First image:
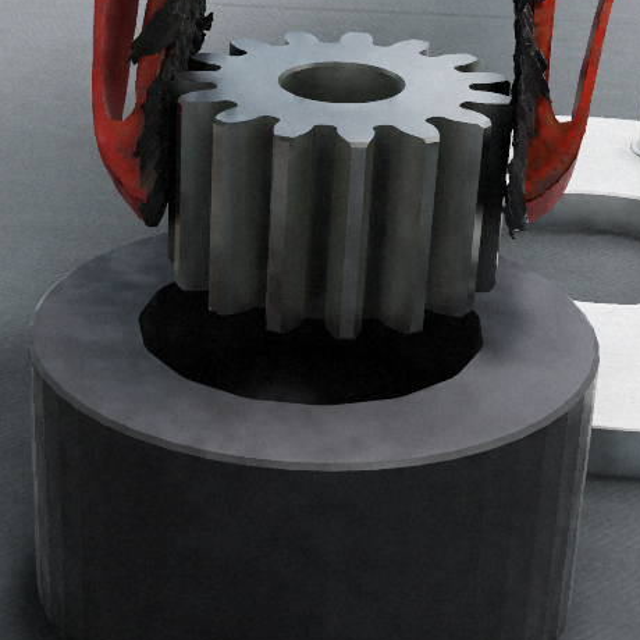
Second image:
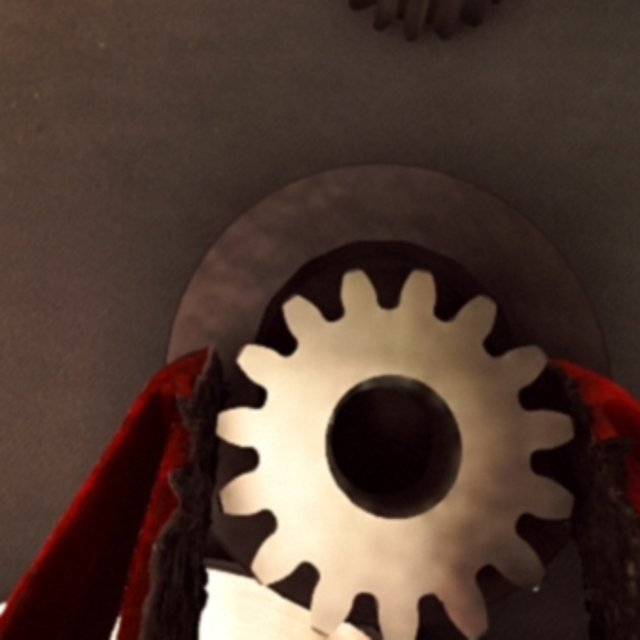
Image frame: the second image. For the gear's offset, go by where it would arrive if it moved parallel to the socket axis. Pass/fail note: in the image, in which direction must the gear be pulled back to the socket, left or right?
Right
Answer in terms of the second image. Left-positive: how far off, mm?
1.4 mm
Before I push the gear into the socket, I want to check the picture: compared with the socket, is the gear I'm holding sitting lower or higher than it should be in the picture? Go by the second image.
lower
